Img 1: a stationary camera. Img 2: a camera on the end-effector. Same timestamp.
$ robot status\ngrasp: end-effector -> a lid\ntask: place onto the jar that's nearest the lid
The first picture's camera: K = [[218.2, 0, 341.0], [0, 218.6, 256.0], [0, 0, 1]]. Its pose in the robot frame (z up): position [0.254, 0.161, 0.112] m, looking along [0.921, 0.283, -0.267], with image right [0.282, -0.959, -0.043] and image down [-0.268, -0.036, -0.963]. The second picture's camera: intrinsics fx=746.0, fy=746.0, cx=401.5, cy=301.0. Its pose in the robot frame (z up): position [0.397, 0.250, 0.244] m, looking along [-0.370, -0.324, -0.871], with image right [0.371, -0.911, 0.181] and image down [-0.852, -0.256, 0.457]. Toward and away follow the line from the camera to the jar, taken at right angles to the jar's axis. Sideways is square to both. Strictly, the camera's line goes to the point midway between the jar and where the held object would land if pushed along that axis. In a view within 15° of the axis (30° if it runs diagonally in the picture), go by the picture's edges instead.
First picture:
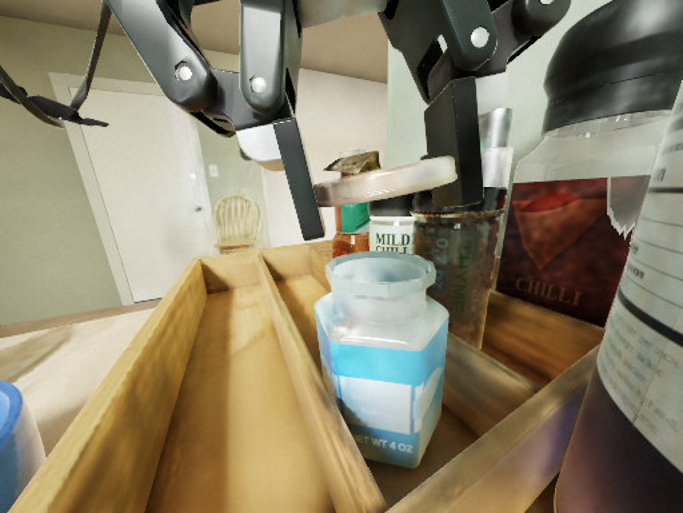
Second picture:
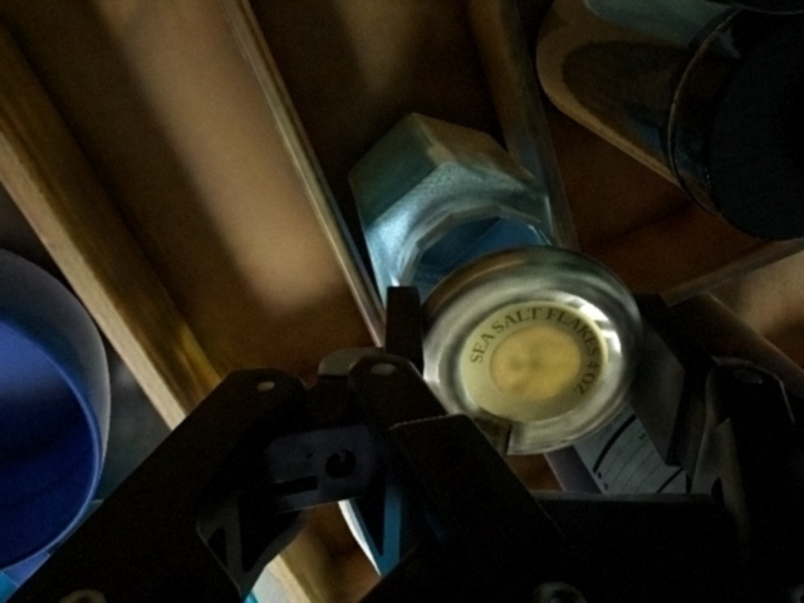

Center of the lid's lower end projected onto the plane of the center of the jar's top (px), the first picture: [379, 263]
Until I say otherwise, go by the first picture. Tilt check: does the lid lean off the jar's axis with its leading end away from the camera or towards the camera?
Away
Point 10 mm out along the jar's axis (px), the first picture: [378, 239]
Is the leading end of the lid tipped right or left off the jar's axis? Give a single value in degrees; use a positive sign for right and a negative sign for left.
8
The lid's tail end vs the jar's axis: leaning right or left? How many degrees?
Left, 8°
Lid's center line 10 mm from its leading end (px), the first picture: [375, 163]
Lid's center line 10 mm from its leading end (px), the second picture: [532, 375]
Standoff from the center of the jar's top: 27 mm
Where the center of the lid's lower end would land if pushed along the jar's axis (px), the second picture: [488, 292]
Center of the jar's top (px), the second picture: [486, 291]
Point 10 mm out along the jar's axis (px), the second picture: [498, 310]
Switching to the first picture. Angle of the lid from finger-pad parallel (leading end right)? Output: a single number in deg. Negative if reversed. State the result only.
-1
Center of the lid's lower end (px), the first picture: [379, 192]
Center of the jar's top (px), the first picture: [378, 263]
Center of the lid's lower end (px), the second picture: [523, 348]
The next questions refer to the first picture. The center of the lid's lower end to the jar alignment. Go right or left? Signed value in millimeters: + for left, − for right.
0
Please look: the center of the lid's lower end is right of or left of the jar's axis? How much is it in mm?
0 mm
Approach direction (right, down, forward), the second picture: [-0.18, -0.46, 0.87]
